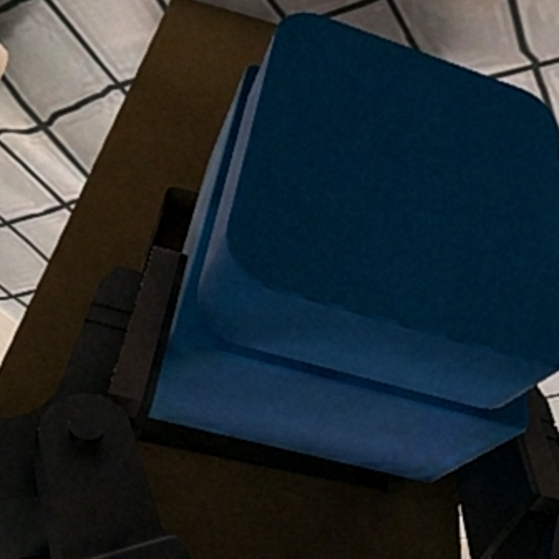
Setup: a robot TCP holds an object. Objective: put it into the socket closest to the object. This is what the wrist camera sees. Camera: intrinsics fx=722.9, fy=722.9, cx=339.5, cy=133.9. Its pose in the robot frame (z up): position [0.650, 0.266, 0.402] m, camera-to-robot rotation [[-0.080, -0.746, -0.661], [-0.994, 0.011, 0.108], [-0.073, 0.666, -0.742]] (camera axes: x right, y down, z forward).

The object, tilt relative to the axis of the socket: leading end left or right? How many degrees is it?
left, 6°
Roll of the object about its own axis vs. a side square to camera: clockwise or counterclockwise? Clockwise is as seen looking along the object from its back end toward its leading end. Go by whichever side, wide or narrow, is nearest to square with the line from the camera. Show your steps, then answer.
Across its leading end, its midline runs from [176, 270] to [437, 342]
Square to the camera, that would run from [206, 220] to [422, 398]
So it's rolled about 27° counterclockwise
Final answer: counterclockwise
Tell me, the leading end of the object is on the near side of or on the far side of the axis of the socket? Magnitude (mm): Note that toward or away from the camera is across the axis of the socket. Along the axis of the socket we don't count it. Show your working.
Leading end at [312, 307], socket at [272, 321]
Gap along the axis ≈ 13.0 mm
Pushed straight in, it lands at [298, 337]
Its miss has a component of 3.0 px to the near side
Scale that way ≈ 3.59 px/mm
Offset = 3.0 / 3.59 = 0.8 mm
Final answer: near side, 0.8 mm
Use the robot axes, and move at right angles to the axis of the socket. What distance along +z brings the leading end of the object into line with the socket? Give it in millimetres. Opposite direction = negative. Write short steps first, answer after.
Move right ≈ -7.0 mm, along [-0.35, -0.90, 0.24]
Move to the far side ≈ 0.8 mm, along [-0.09, -0.22, -0.97]
z: -7.0 × 0.24 + 0.8 × -0.97 = -2.5 mm
Final answer: -2.5
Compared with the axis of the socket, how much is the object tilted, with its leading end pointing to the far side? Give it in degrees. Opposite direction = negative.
5
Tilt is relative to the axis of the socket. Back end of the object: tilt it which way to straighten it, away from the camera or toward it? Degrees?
Away from the camera, 5°
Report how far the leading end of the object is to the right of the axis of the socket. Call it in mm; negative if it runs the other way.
7.0
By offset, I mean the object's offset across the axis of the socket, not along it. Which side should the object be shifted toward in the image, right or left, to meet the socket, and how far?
Left, 7.0 mm
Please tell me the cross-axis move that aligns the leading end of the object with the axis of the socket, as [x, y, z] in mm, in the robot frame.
[2.4, 6.2, -2.5]
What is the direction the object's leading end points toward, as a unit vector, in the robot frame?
[-0.89, 0.44, -0.12]
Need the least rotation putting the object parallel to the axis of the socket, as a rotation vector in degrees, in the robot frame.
[2, 6, 5]
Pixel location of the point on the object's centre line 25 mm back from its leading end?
[352, 256]
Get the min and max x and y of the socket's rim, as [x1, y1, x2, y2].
[83, 185, 406, 494]
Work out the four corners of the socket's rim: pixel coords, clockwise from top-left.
[168, 185], [406, 245], [405, 494], [83, 430]
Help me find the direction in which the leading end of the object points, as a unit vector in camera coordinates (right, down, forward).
[-0.35, 0.59, 0.72]
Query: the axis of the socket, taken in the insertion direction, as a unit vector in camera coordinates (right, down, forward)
[-0.29, 0.70, 0.66]
